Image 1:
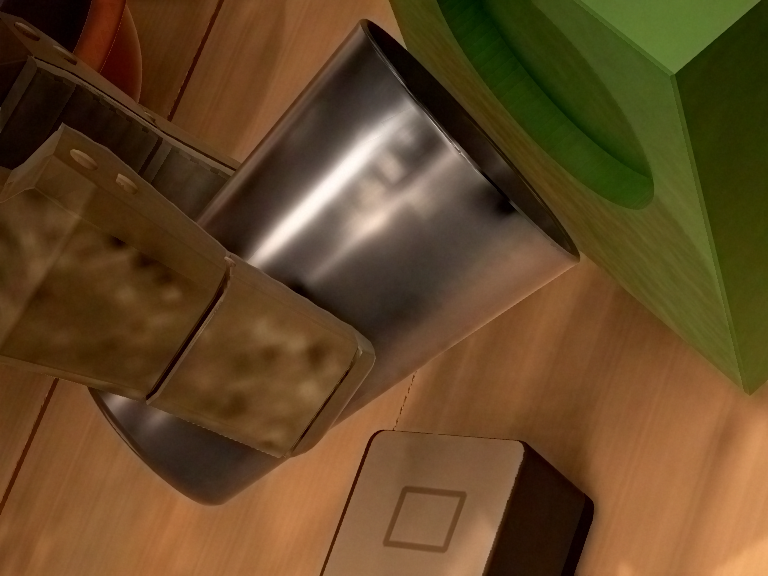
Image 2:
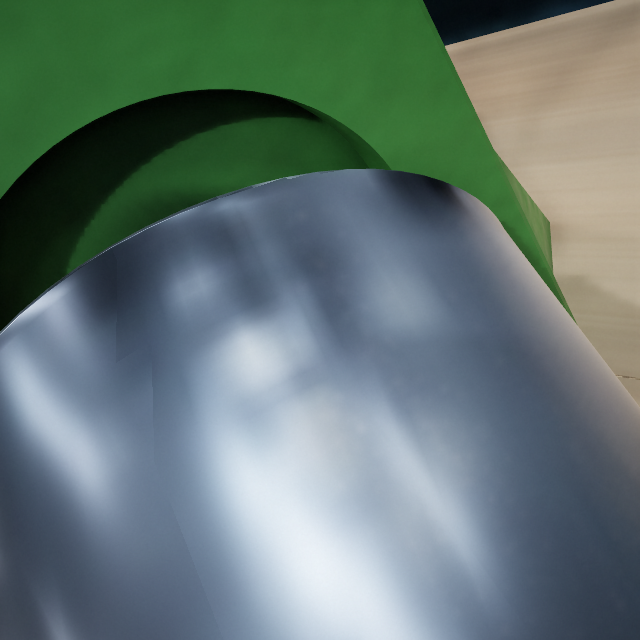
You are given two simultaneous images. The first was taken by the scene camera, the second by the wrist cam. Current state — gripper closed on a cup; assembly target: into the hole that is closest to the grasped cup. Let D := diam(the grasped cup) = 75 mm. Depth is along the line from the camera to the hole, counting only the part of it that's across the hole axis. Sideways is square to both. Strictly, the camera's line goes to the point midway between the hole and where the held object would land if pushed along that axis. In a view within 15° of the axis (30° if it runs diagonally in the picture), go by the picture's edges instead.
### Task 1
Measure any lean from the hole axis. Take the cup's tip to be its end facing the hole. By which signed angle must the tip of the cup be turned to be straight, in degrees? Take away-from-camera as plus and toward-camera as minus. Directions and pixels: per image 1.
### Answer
+19°
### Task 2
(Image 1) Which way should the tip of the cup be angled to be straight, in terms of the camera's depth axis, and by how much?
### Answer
Away from the camera, 19°
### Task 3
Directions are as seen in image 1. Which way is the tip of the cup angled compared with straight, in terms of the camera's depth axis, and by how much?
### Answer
Toward the camera, 19°
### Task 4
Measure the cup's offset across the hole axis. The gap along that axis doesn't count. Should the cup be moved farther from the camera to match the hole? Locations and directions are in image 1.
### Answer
No
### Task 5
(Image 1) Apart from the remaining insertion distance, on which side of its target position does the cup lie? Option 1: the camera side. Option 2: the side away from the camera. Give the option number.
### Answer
2
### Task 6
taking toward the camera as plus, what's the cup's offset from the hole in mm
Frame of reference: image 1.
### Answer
-1 mm
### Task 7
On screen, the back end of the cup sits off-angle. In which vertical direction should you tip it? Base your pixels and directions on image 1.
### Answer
Up
